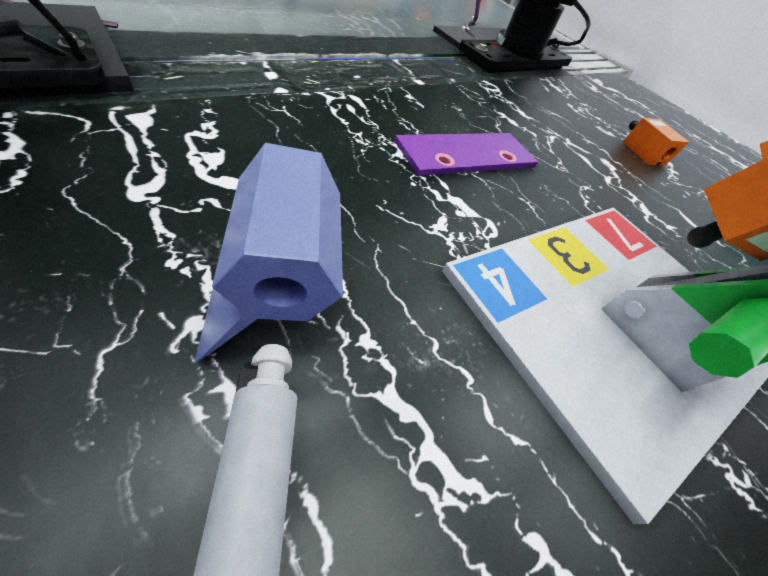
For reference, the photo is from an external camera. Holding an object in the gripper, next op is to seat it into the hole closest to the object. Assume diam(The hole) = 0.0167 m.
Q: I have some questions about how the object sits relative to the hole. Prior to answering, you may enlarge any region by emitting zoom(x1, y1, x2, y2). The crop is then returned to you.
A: zoom(130, 150, 510, 530)
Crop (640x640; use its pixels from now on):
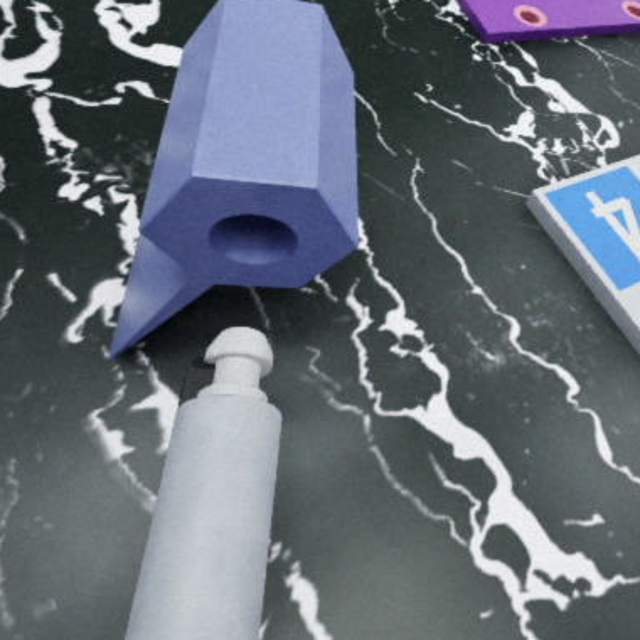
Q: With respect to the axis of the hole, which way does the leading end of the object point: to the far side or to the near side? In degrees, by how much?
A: far side, 4.2°
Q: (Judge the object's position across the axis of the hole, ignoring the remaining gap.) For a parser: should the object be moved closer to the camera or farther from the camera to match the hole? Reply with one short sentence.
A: It should be moved closer to the camera.
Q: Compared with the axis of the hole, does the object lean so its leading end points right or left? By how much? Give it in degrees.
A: right, 3.0°
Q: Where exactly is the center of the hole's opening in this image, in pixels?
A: (253, 240)
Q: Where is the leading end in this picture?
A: (243, 337)
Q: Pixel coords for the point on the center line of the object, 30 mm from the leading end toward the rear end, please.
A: (212, 525)
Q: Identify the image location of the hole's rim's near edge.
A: (256, 214)
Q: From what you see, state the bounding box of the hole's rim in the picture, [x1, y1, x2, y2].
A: [207, 214, 298, 263]
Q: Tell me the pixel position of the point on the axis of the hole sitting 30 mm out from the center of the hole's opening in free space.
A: (238, 392)
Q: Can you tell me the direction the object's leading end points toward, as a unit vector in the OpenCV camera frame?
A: [-0.07, -0.76, 0.64]
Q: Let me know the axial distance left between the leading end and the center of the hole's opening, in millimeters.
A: 19.3 mm
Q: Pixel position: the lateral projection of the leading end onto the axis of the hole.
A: (244, 332)
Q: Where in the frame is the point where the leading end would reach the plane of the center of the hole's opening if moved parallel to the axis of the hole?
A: (252, 246)
